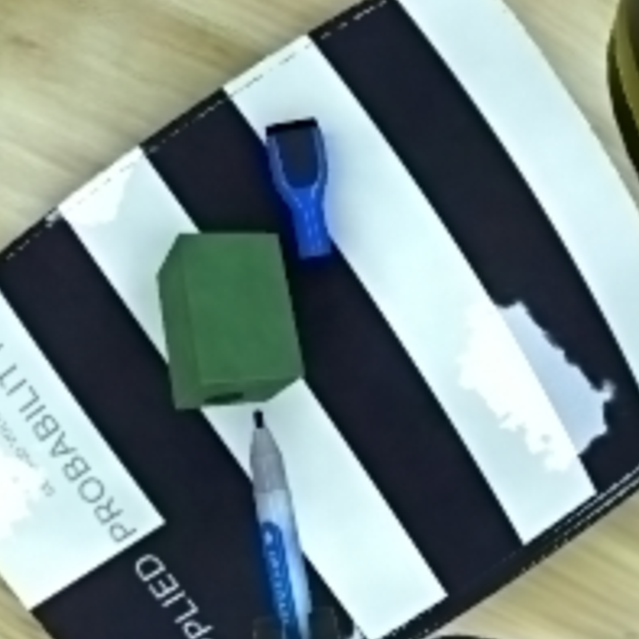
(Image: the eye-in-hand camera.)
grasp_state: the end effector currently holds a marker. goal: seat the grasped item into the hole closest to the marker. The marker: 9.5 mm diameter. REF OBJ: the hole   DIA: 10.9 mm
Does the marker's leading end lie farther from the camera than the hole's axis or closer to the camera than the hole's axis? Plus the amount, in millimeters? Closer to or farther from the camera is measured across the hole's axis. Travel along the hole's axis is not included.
Unclear from this view: somewhere between 6 mm closer and 11 mm farther. A closer look or another angle would help.

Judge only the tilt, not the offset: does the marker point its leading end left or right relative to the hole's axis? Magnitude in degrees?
Left, 1°

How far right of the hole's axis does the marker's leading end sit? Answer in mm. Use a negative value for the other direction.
8

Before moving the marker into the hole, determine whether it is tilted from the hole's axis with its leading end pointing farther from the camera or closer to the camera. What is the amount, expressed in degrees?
Closer, 1°

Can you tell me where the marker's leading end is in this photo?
[257, 410]

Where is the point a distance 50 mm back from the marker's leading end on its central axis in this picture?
[291, 595]

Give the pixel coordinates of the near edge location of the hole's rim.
[223, 394]

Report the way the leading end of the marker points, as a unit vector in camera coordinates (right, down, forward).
[-0.18, -0.97, 0.16]

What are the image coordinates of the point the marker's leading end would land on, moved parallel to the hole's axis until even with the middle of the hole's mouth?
[253, 390]
